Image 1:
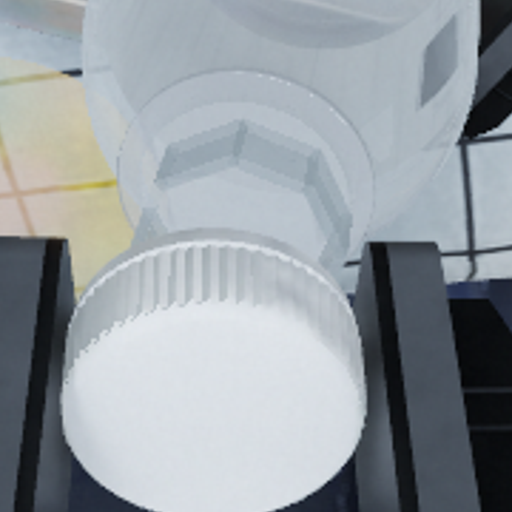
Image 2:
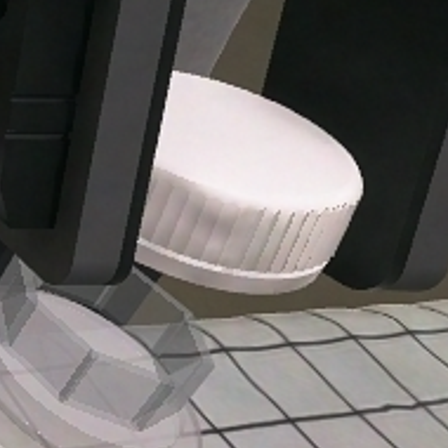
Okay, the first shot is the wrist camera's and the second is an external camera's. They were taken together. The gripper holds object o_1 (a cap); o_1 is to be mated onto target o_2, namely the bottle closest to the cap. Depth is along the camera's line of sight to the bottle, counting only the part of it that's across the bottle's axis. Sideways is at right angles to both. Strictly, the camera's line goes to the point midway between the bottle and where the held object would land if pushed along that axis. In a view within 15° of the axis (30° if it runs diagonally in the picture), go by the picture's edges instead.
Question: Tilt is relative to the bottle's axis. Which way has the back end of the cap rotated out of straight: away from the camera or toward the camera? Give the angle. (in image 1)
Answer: Away from the camera, 2°
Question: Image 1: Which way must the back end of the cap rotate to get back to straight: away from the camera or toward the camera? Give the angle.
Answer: Toward the camera, 2°
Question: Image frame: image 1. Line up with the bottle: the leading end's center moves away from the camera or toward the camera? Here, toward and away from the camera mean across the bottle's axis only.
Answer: Toward
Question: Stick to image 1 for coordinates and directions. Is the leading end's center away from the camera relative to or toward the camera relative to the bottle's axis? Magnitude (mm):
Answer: Away, 0.7 mm
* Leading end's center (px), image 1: (213, 341)
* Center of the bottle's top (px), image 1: (238, 251)
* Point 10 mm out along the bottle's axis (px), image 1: (224, 303)
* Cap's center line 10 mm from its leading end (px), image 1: (213, 410)
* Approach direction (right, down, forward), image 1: [0.12, -0.61, 0.78]
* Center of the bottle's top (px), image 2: (111, 306)
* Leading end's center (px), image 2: (175, 210)
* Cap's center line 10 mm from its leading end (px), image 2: (204, 140)
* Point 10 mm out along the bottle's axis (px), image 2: (151, 249)
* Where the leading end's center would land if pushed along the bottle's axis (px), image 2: (110, 303)
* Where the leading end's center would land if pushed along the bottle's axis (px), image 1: (235, 255)
